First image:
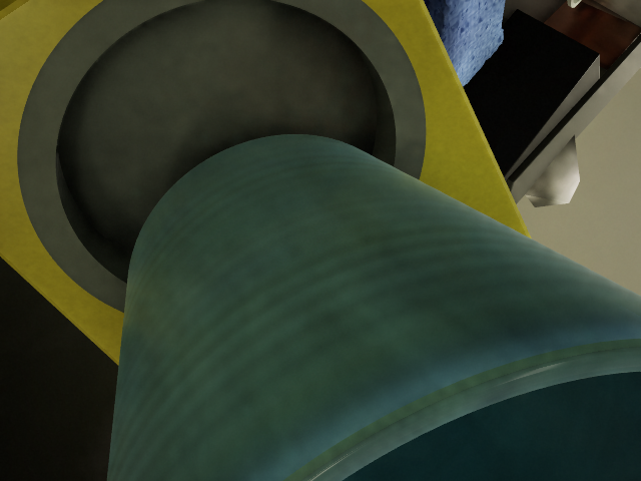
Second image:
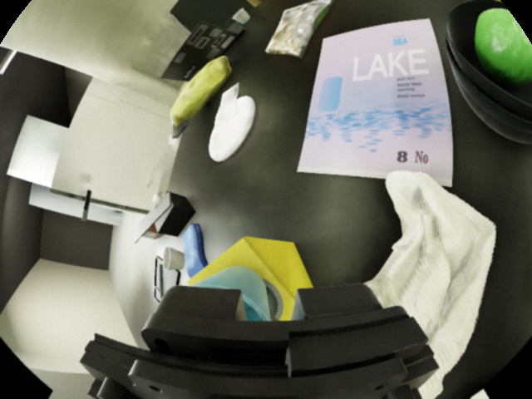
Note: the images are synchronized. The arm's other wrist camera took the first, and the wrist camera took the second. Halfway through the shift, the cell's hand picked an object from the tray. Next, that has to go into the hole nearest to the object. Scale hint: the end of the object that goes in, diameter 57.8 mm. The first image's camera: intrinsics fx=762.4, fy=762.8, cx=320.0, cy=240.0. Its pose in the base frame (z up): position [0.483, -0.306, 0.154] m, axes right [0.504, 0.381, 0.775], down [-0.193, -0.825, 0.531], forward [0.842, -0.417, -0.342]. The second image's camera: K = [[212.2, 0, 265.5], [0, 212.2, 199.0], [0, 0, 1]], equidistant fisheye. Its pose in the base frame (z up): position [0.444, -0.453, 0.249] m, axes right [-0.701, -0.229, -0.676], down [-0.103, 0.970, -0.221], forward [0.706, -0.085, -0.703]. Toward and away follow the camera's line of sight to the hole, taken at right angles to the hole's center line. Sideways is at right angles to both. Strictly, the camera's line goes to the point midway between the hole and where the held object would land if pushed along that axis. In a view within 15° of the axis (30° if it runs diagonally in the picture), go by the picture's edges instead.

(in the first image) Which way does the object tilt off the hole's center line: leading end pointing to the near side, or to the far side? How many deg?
Far side, 4°
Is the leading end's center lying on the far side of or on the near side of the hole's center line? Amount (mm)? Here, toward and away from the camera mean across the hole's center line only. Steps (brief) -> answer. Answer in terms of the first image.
The first image: leading end at (278, 272), hole at (235, 169)
The second image: leading end at (240, 290), hole at (250, 306)
Let g be the gap along the axis, d the offset away from the first image's camera, and s the offset to the right in the first image
s ≈ 0.8 mm
In the first image it looks 20.6 mm out along the axis: 0.48 g + 0.88 d - 0.01 s = 20.6
In the second image it looks -13.2 mm out along the axis: 0.41 g - 0.68 d + 0.61 s = -13.2
Solving: g = 2.9 mm, d = 21.9 mm
Answer: Far side, 21.9 mm
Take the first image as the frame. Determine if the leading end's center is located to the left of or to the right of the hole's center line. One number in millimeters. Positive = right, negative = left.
0.8
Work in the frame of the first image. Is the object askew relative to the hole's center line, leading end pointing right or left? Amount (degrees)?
Left, 5°
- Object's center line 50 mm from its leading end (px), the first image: (380, 454)
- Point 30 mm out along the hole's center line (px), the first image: (270, 265)
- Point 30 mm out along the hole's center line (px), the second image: (246, 318)
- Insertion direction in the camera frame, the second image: [0.05, 0.10, 0.99]
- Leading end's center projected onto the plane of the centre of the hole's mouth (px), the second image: (240, 289)
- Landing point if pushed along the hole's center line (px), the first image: (275, 263)
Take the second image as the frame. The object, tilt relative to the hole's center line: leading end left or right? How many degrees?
0°
